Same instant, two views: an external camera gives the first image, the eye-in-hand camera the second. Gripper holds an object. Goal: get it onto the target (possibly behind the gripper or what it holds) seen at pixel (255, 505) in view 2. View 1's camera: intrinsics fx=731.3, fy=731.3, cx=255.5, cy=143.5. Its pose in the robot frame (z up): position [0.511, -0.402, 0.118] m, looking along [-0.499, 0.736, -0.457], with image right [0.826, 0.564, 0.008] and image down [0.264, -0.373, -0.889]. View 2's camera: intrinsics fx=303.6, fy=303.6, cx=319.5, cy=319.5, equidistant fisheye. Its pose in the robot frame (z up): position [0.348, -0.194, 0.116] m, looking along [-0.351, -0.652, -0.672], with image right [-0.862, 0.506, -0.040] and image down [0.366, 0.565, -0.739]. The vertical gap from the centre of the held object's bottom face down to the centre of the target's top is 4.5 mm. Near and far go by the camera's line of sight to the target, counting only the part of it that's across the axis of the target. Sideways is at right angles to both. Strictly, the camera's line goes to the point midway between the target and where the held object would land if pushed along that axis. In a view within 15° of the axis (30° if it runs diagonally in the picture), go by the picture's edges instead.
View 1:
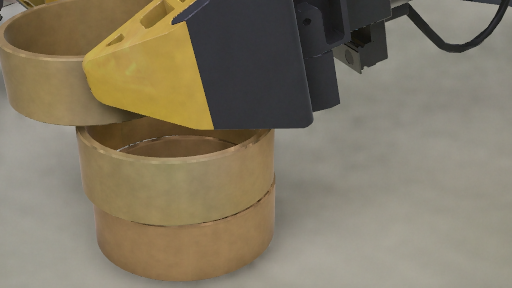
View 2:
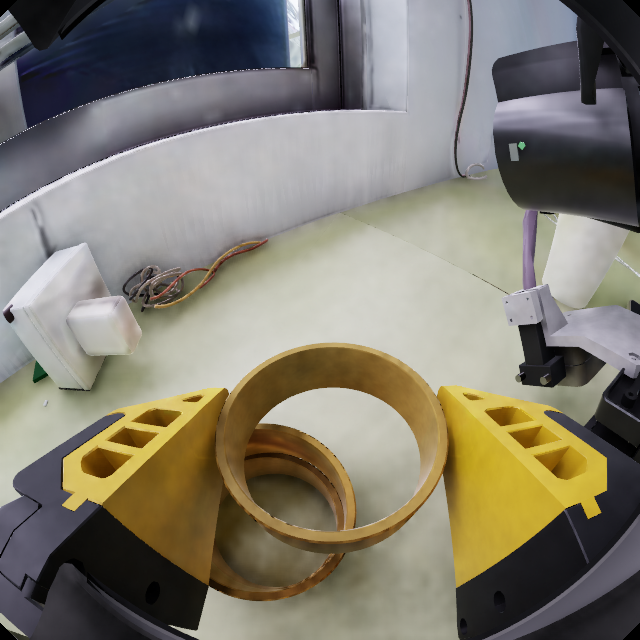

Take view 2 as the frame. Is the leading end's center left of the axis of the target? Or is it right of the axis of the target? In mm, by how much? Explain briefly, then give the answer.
Leading end at [332, 457], target at [255, 505]
Gap along the axis ≈ 4.5 mm
Pushed straight on, it lands at [332, 461]
Its miss has a component of 88.3 px right
Scale that way ≈ 2.84 px/mm
Offset = 88.3 / 2.84 = 31.1 mm
=> 31.1 mm right
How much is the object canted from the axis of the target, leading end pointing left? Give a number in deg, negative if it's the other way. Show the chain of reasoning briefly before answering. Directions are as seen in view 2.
Leading end at [332, 457]
20 mm back along its center line: [331, 429]
If it were straight, that would be at [331, 432]
The difference has a component of 1.1 px right
At about 3.37 px/mm, that's 1.1 / 3.37 = 0.3 mm
Its back end leans asin(0.3 / 20) = 1° that way, so its leading end points left
=> +1
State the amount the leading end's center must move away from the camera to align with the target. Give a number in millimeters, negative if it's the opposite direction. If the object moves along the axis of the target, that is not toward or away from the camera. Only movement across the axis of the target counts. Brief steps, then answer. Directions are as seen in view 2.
View 2: leading end at [332, 457], target at [255, 505]
View 1: leading end at [105, 83], target at [176, 114]
Let g be the gap along the axis, d the offset away from view 2's camera, and s the offset to the right in view 2
s ≈ 31.1 mm
In view 2 it looks -6.6 mm out along the axis: 0.31 g + 0.85 d - 0.42 s = -6.6
In view 1 it looks 12.3 mm out along the axis: 0.91 g - 0.28 d + 0.32 s = 12.3
Solving: g = 4.4 mm, d = 6.0 mm
=> -6.0
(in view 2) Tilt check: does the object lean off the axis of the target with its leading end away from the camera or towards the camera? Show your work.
If it were straight, the object would be seen about 22° from end-on
It's seen about 25° from end-on
Its back end leans 25 - 22 = 3° away from the camera, so its leading end points towards the camera
=> Towards
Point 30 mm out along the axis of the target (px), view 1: [172, 31]
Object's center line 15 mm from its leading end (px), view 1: [100, 45]
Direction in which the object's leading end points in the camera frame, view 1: [0.03, 0.88, 0.48]
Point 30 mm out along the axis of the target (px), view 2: [229, 480]
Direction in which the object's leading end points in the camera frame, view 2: [0.04, 0.77, 0.64]
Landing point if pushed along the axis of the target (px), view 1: [106, 95]
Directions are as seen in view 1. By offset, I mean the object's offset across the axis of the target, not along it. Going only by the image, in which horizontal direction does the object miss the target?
Leftward
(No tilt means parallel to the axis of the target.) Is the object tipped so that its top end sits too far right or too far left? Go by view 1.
left
